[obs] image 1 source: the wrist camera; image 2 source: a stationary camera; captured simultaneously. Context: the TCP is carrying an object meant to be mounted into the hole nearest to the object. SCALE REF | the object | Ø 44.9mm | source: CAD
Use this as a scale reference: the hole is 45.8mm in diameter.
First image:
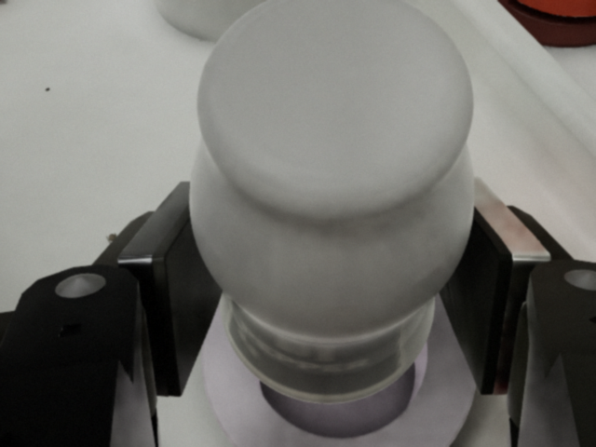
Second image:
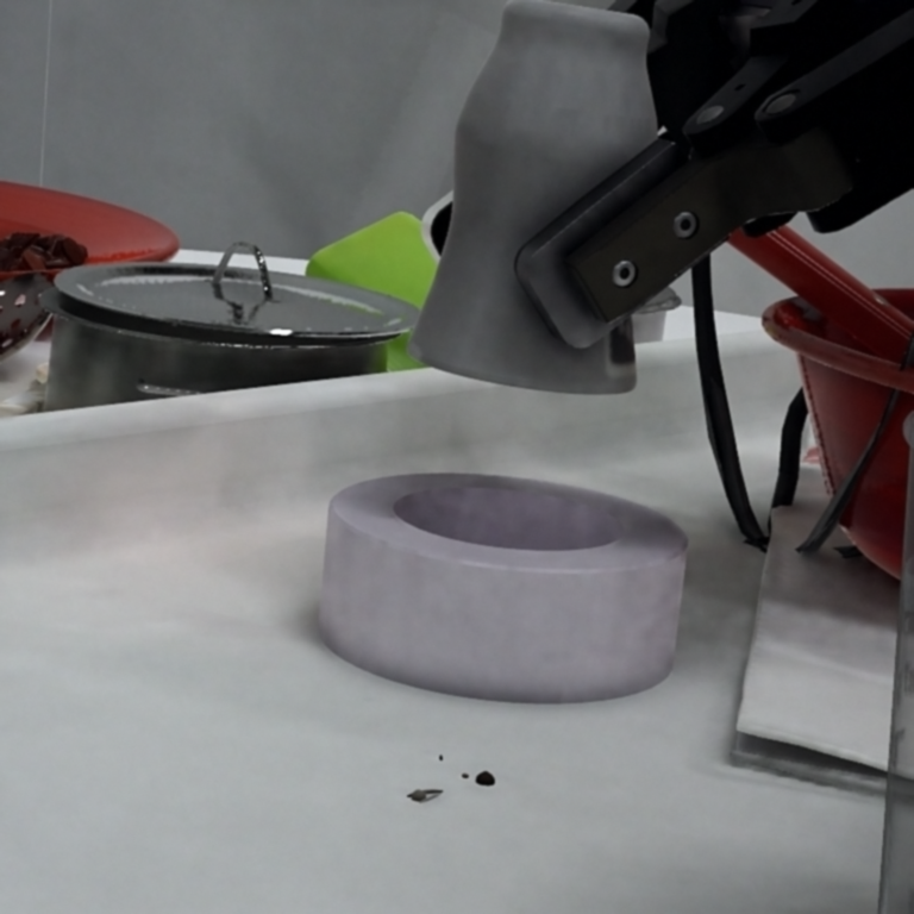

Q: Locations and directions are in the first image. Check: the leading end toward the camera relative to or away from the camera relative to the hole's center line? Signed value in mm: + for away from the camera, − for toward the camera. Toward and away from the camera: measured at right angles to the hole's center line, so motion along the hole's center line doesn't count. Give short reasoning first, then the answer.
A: The first image: leading end at (326, 293), hole at (337, 343)
The second image: leading end at (520, 369), hole at (508, 517)
Let g be the gap along the axis, d the offset away from the first image's camera, and s the offset to the right in the first image
s ≈ -3.0 mm
In the first image it looks 10.2 mm out along the axis: 0.28 g + 0.96 d + 0.04 s = 10.2
In the second image it looks 28.6 mm out along the axis: 0.97 g - 0.09 d + 0.23 s = 28.6
Solving: g = 30.4 mm, d = 1.9 mm
Answer: 1.9

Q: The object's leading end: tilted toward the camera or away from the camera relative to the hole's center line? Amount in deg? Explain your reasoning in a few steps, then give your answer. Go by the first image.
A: If it were straight, the object would be seen about 21° from end-on
It's seen about 18° from end-on
Its top leans 21 - 18 = 3° toward the camera, so its leading end points away from the camera
Answer: 3° away

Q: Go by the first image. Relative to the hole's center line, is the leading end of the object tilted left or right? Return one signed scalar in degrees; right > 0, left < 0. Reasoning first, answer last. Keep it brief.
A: Leading end at (326, 293)
50 mm back along its center line: (330, 175)
If it were straight, that would be at (325, 155)
The difference has a component of 5.7 px right
At about 7.67 px/mm, that's 5.7 / 7.67 = 0.7 mm
Its top leans asin(0.7 / 50) = 1° that way, so its leading end points left
Answer: -1

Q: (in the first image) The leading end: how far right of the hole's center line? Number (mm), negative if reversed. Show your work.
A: Leading end at (326, 293), hole at (337, 343)
Gap along the axis ≈ 30.5 mm
Pushed straight in, it lands at (326, 335)
Its miss has a component of 11.5 px left
Scale that way ≈ 3.86 px/mm
Offset = 11.5 / 3.86 = 3.0 mm
Answer: -3.0

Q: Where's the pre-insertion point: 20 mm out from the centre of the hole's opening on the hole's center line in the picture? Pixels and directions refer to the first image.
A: (339, 318)

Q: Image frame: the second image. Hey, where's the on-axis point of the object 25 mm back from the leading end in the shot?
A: (541, 241)

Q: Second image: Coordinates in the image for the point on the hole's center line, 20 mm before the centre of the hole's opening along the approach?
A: (519, 419)

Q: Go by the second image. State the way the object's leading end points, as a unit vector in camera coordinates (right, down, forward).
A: [-0.15, 0.97, 0.19]

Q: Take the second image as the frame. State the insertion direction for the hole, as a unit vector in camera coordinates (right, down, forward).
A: [-0.10, 0.97, 0.23]

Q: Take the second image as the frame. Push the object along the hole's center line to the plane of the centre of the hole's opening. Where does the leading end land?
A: (504, 521)
